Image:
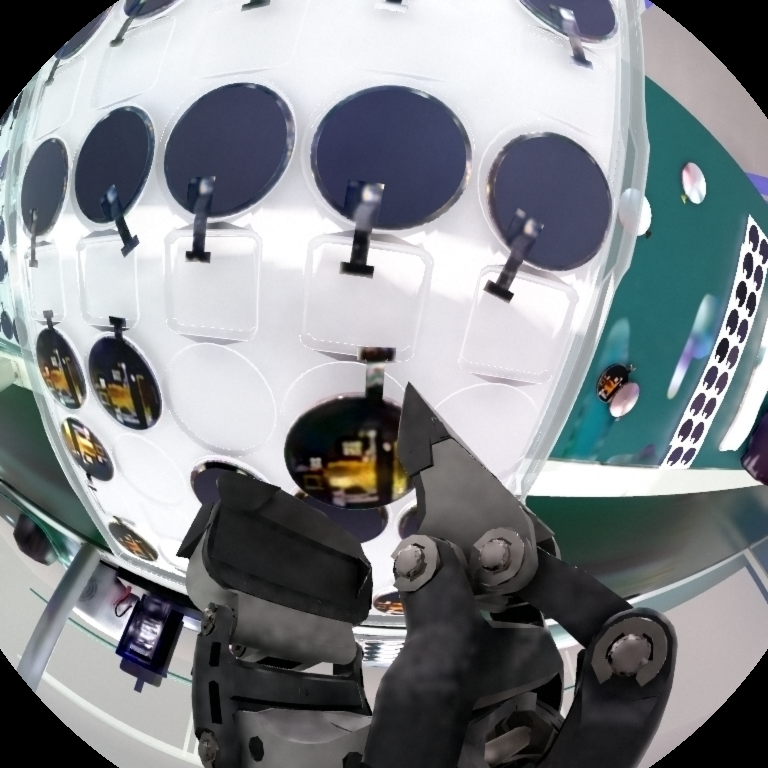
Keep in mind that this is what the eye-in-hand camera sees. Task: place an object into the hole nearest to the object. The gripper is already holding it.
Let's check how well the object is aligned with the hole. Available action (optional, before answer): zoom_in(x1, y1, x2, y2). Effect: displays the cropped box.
zoom_in(200, 230, 510, 540)
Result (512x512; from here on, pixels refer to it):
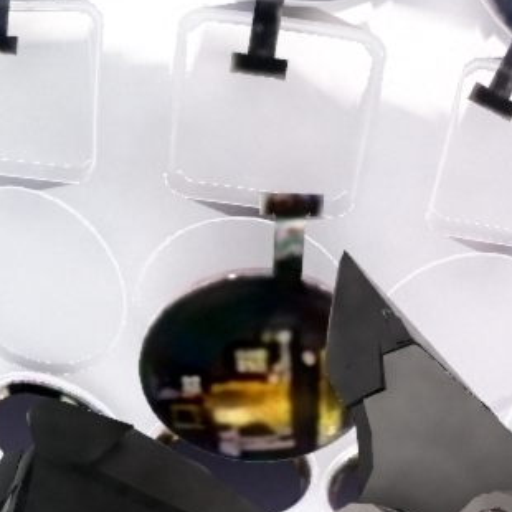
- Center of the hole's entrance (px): (243, 324)
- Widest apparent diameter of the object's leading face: 238 px
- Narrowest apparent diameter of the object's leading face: 186 px
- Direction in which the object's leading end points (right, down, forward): [-0.07, -0.44, 0.89]
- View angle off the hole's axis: 35.3°
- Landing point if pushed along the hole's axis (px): (264, 324)

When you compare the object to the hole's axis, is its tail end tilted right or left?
Right

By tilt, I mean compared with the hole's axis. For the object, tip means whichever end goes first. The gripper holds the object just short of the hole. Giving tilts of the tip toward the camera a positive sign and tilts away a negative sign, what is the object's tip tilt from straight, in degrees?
-1.5°

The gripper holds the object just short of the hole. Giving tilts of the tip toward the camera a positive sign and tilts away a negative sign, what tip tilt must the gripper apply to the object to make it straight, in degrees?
+1.5°
